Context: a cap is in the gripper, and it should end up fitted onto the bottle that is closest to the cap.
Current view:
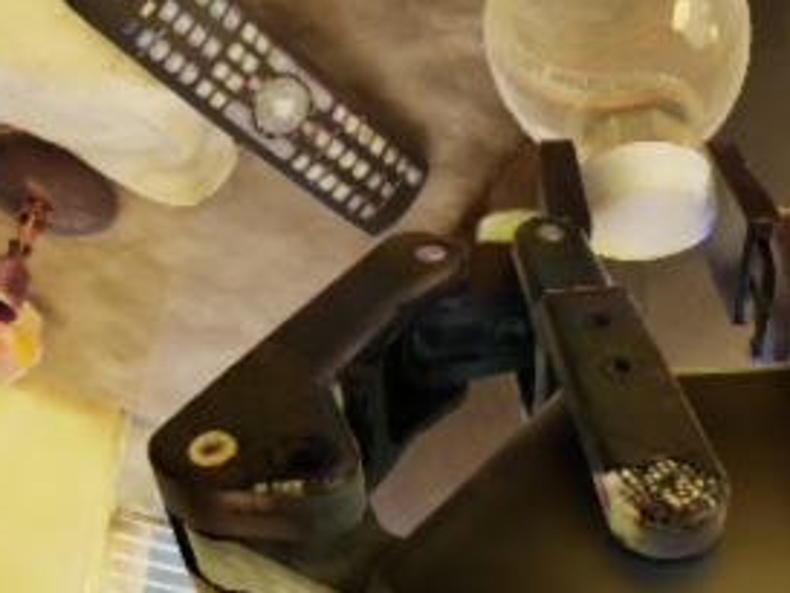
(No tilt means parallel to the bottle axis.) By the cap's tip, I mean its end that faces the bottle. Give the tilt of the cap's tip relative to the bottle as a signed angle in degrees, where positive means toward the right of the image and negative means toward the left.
+2°
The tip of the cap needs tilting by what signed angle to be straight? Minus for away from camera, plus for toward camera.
-10°
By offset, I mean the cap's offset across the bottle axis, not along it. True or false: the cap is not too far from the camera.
True
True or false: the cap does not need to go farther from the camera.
False
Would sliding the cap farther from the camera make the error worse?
No
